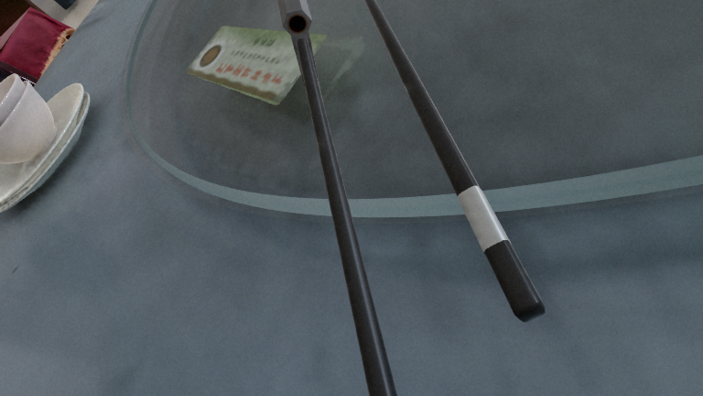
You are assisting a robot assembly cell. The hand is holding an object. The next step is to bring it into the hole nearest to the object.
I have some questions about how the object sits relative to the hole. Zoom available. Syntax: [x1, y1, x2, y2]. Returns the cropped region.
[260, 0, 370, 110]
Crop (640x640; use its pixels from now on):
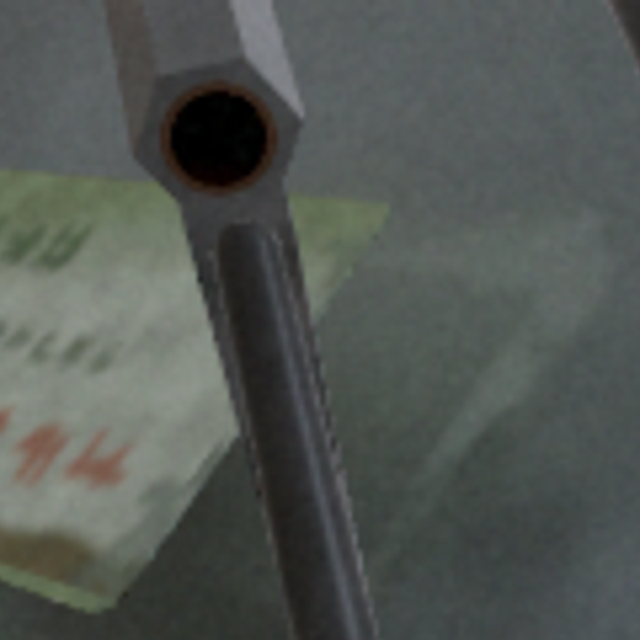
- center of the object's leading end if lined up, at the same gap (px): (243, 242)
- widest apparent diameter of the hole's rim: 97 px
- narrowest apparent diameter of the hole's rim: 93 px
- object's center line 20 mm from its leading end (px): (294, 459)
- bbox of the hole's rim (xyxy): [170, 91, 266, 185]

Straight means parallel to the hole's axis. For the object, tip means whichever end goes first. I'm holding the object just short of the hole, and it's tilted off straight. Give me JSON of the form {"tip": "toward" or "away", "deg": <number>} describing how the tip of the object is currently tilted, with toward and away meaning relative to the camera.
{"tip": "toward", "deg": 12}

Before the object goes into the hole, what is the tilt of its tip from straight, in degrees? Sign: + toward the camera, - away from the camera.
+12°
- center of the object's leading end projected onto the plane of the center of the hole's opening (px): (218, 135)
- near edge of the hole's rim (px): (207, 92)
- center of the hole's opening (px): (218, 139)
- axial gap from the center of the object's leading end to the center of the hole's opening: 15 mm
